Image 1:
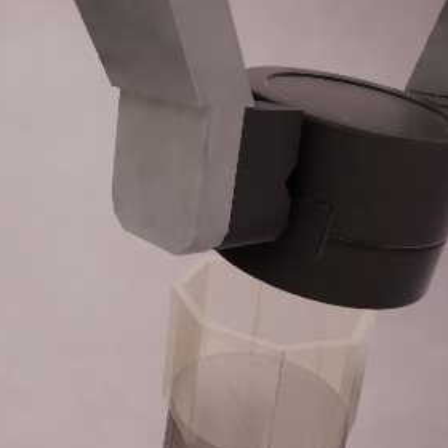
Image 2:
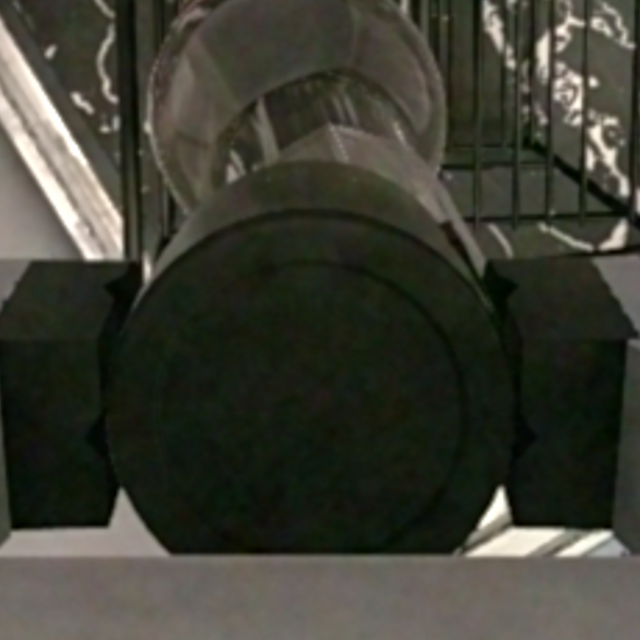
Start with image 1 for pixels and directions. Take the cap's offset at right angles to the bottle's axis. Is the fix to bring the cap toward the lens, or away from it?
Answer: Toward the lens, 4.6 mm.
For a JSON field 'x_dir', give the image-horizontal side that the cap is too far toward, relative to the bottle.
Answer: right
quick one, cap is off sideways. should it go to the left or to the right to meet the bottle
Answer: to the left
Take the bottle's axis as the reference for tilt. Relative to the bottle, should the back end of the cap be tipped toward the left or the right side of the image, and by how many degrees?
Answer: Toward the left side, 7 degrees
